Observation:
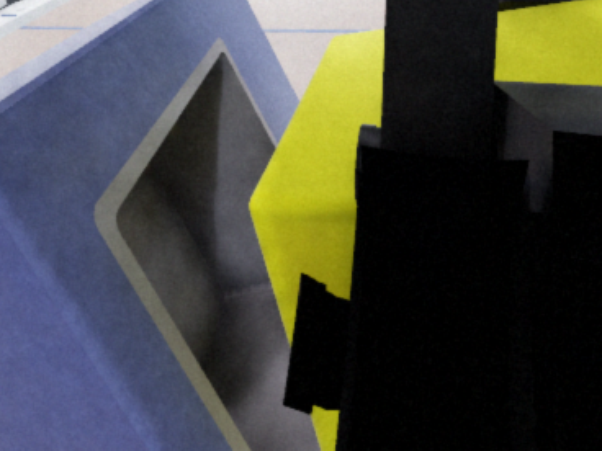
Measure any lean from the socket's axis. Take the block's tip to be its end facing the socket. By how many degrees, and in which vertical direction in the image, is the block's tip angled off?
15° up
